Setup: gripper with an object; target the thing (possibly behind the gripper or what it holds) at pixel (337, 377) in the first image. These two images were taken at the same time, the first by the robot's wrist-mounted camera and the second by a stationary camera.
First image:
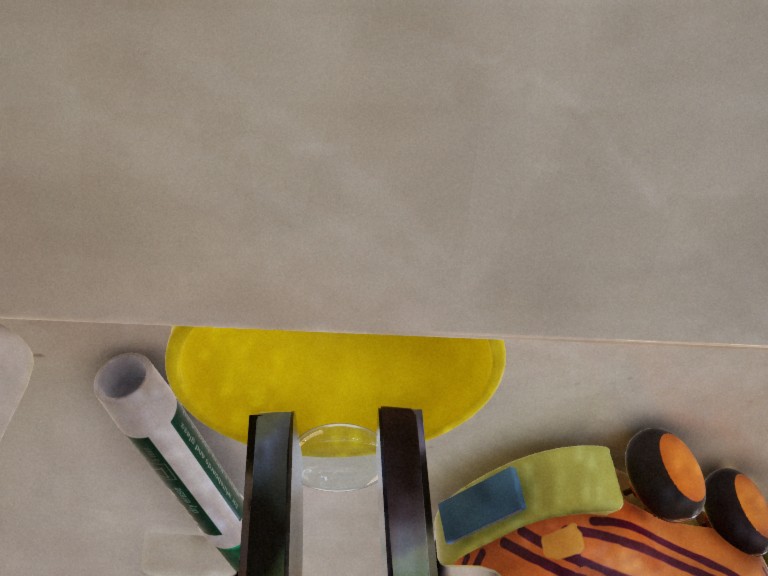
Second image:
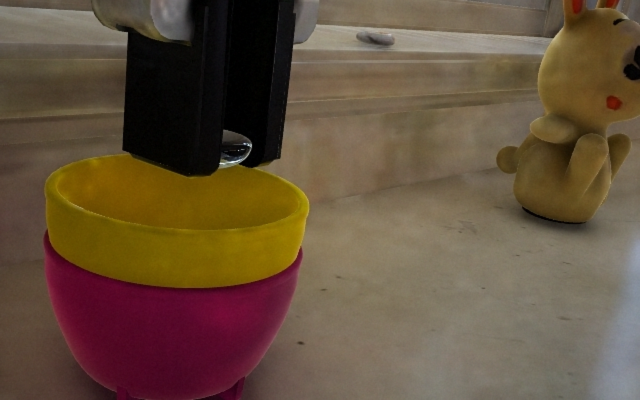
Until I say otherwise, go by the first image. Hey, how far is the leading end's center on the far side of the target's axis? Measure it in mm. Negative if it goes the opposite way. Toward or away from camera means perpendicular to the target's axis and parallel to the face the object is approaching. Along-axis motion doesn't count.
8
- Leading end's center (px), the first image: [338, 436]
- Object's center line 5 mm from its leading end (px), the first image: [339, 461]
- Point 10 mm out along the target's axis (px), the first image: [338, 428]
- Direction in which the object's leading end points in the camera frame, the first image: [-0.05, -0.76, 0.65]
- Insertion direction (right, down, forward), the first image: [-0.05, -0.77, 0.64]
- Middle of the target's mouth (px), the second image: [182, 187]
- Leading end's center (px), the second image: [208, 165]
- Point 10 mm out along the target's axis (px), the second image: [185, 145]
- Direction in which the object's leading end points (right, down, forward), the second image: [-0.11, 0.95, 0.28]
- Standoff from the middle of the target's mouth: 7 mm
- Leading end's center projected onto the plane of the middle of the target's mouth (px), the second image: [205, 196]
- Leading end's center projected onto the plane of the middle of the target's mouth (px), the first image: [338, 401]
